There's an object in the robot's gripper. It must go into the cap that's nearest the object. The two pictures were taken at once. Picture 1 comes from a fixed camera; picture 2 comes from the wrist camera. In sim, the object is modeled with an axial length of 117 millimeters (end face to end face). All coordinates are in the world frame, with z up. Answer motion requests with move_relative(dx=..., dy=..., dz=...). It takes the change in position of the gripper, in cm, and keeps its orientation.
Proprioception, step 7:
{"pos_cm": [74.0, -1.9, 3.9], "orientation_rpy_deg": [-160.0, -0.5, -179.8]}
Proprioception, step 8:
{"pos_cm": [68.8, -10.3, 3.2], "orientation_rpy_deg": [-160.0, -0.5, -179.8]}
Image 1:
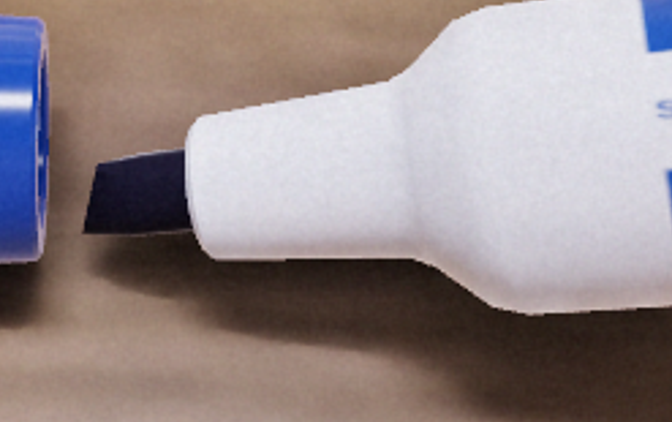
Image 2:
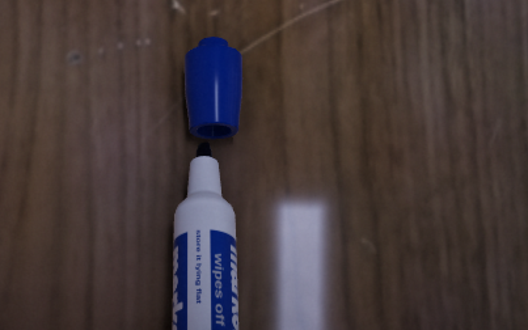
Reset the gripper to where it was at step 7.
move_relative(dx=5.2, dy=8.4, dz=0.7)
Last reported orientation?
[-160.0, -0.5, -179.8]
